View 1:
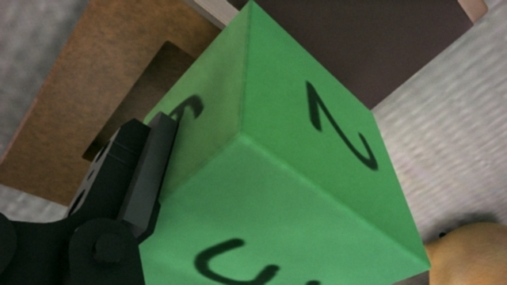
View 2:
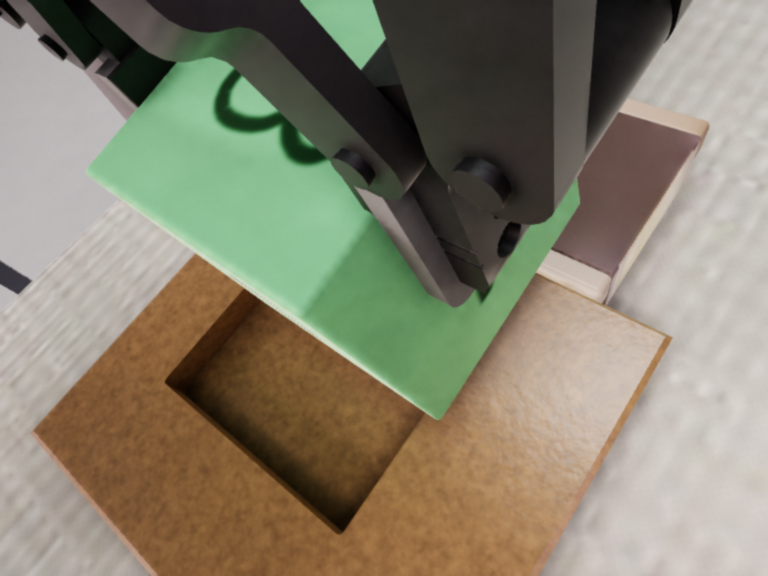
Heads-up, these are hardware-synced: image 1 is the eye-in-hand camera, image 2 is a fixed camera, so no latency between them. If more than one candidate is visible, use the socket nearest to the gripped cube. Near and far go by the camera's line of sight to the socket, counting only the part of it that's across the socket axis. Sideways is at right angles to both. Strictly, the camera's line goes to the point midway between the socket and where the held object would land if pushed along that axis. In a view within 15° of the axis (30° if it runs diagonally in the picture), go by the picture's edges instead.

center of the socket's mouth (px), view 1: (192,143)
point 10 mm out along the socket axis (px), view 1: (192,158)
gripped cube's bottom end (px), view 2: (410,257)
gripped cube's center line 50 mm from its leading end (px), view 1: (254,217)
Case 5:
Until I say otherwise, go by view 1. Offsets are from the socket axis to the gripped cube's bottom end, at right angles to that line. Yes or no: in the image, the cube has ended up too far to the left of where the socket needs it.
No
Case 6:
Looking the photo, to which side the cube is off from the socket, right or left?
Right
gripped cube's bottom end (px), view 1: (257,115)
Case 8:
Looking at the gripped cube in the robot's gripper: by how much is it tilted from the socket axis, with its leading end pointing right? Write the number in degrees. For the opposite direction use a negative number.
9
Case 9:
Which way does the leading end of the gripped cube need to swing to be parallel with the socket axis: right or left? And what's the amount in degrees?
left, 9 degrees
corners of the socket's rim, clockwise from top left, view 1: (166,39), (299,129), (208,211), (80,157)
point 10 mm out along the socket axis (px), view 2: (311,331)
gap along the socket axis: 8.0 mm
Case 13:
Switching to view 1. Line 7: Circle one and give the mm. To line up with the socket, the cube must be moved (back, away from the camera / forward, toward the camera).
Back, away from the camera, 18.0 mm
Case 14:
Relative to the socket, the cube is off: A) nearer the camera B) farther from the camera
A
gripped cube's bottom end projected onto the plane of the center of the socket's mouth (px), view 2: (415,271)
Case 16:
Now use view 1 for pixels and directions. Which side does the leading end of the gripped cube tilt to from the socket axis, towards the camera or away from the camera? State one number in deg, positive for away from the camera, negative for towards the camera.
-1
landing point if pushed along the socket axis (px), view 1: (254,104)
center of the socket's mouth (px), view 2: (323,346)
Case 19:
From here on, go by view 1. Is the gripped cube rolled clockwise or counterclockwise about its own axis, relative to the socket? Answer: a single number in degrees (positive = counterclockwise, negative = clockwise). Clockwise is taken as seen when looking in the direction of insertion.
-1
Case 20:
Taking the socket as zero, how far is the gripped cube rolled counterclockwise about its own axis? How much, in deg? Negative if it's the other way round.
-1
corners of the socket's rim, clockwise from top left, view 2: (311,210), (497,307), (339,536), (163,381)
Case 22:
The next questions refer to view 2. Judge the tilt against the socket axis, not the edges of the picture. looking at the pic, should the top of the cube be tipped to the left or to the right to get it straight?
right
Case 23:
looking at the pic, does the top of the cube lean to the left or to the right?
left
